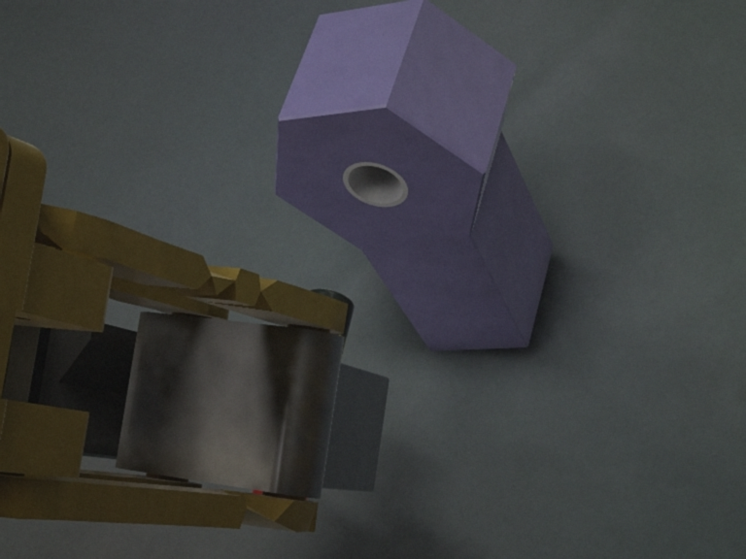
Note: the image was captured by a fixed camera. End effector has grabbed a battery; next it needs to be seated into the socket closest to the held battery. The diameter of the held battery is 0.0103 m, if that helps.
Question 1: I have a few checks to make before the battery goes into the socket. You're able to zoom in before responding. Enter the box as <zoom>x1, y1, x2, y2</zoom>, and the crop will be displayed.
<zoom>240, 150, 470, 380</zoom>
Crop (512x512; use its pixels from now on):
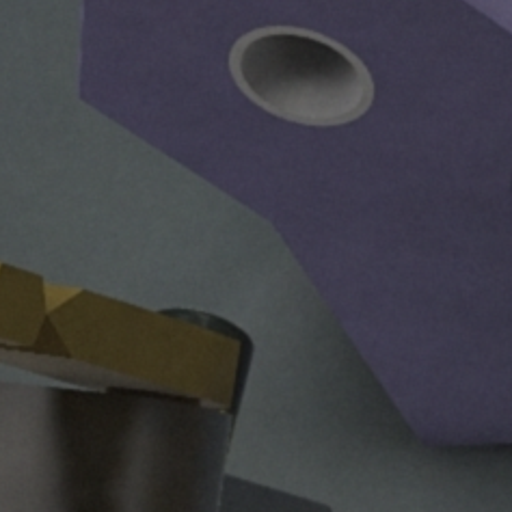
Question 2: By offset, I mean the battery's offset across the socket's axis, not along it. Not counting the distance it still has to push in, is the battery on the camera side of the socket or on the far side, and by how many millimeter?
On the far side, 7.9 mm.
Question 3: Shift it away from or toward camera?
Toward
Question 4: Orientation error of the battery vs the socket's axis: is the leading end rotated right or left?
left
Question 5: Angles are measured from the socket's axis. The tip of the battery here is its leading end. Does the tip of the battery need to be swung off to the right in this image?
Yes.
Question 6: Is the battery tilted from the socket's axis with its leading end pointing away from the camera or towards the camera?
towards
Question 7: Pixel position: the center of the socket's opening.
(301, 76)
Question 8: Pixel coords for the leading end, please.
(201, 322)
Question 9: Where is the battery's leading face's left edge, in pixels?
(146, 308)
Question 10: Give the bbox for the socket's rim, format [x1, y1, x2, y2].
[240, 34, 362, 118]
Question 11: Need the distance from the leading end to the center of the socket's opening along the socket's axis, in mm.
23.7
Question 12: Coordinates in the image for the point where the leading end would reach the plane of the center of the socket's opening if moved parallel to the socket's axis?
(271, 121)
